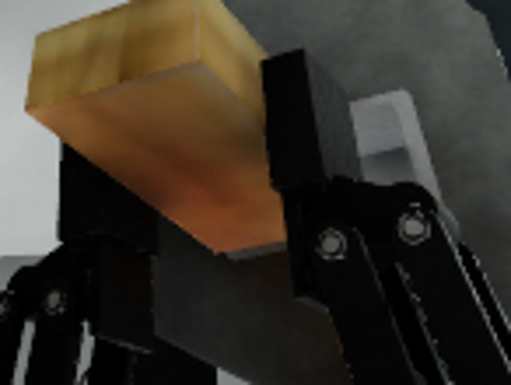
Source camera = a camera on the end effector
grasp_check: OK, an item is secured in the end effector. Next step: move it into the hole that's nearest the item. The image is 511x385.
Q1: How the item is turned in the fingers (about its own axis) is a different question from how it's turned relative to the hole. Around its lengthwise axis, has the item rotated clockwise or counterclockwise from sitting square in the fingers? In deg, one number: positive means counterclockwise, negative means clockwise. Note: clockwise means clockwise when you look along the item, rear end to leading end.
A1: -0.3
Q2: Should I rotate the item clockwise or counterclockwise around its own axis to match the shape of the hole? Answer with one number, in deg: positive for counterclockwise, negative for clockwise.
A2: 1.8
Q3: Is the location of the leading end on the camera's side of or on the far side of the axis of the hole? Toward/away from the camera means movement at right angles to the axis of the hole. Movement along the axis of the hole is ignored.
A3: far side
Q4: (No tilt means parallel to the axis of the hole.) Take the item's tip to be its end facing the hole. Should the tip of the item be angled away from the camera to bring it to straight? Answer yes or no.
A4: yes
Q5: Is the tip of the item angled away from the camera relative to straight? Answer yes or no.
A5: no
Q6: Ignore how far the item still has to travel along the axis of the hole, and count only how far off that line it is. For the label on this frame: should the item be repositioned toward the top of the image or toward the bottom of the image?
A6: Top
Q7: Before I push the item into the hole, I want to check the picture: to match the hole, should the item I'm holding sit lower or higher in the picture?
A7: higher
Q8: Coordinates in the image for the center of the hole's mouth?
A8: x=317, y=175
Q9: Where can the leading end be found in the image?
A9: x=284, y=203
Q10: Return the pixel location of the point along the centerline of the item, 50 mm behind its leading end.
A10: x=143, y=74
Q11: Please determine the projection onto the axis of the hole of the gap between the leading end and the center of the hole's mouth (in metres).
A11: 0.0034 m
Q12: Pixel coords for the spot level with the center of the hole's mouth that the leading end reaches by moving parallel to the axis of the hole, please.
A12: x=290, y=206
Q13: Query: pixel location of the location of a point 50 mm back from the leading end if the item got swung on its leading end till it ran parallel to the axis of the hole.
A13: x=167, y=150
